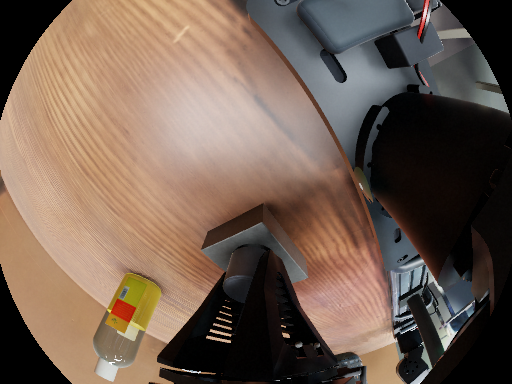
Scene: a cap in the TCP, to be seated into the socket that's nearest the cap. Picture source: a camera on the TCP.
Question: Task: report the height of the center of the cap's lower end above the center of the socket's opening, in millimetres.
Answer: 5.7 mm
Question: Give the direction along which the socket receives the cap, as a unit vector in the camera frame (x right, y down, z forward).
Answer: [0.06, -0.48, 0.87]
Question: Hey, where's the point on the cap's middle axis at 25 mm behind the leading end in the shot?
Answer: [247, 291]
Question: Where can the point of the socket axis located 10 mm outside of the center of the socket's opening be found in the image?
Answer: [252, 269]
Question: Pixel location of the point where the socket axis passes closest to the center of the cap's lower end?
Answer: [253, 264]
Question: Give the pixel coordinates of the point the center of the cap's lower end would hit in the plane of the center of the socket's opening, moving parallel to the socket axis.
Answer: [253, 257]
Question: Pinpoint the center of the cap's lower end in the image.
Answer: [252, 262]
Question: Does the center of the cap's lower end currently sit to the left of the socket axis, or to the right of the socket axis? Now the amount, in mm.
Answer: Left, 0.6 mm
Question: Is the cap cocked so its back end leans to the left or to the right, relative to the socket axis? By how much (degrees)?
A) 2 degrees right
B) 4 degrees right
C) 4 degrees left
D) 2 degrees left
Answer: C
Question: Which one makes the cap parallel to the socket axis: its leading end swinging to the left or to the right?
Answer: Left
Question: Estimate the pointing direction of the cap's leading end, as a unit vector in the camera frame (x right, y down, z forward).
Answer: [0.12, -0.42, 0.90]
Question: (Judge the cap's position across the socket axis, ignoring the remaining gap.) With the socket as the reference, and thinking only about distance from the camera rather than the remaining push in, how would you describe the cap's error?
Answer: Closer to the camera than the target
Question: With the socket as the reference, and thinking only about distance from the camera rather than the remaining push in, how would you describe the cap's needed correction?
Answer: Further from the camera
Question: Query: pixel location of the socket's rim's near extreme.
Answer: [255, 243]
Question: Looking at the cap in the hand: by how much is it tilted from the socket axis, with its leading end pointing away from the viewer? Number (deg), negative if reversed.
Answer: 4
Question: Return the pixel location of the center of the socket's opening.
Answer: [253, 258]
